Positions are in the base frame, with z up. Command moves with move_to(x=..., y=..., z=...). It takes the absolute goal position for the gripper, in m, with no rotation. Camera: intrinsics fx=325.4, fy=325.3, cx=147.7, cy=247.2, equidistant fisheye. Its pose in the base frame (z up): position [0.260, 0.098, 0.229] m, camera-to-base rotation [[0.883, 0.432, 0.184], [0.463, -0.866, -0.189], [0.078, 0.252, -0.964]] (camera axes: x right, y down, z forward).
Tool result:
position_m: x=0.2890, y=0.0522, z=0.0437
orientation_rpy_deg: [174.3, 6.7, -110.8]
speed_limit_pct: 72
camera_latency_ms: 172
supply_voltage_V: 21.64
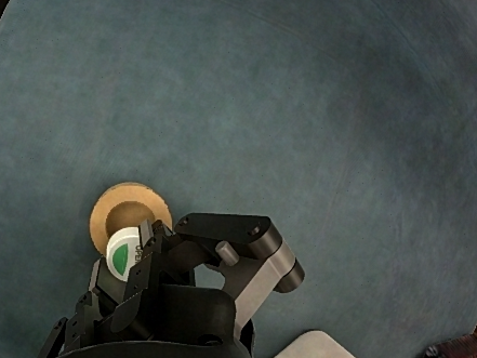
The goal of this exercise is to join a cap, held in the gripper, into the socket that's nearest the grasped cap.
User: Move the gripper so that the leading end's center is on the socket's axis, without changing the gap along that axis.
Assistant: move_to(x=0.2820, y=0.0648, z=0.0437)

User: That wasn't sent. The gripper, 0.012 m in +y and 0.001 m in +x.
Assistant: move_to(x=0.2900, y=0.0642, z=0.0437)
